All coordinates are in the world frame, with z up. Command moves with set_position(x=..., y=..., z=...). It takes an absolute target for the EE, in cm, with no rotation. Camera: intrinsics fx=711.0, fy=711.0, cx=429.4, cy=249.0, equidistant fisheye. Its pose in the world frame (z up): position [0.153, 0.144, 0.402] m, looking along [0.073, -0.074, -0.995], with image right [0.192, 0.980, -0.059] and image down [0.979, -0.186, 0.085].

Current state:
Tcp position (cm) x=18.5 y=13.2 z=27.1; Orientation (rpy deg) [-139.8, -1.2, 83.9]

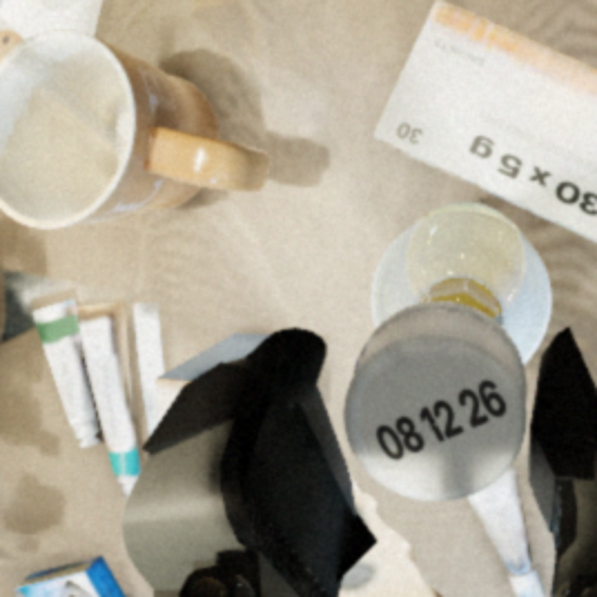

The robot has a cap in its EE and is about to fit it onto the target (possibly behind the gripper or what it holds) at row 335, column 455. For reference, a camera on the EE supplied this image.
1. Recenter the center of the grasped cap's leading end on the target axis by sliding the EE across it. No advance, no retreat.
set_position(x=18.8, y=13.3, z=27.1)

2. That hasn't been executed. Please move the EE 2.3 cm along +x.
set_position(x=20.8, y=13.2, z=27.1)

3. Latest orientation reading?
[-139.8, -1.2, 83.9]
